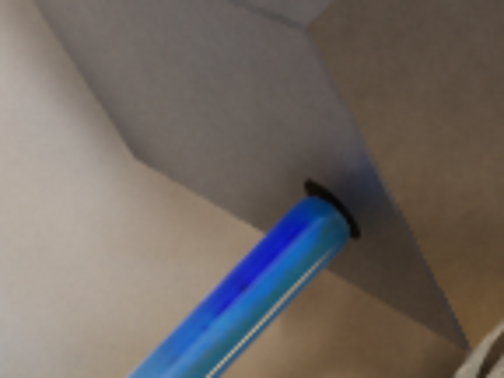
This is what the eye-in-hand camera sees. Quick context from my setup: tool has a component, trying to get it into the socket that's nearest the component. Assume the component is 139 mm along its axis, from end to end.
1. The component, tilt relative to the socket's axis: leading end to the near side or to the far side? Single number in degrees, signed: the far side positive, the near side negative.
0

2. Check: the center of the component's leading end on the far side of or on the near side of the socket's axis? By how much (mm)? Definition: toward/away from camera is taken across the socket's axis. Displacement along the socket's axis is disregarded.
4 mm to the near side
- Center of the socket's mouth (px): (332, 210)
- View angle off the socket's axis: 73 degrees
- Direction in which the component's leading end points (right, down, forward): [0.69, -0.69, 0.22]
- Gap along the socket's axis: 1 mm
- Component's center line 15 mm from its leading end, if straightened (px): (257, 284)
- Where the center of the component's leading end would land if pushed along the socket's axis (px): (340, 205)
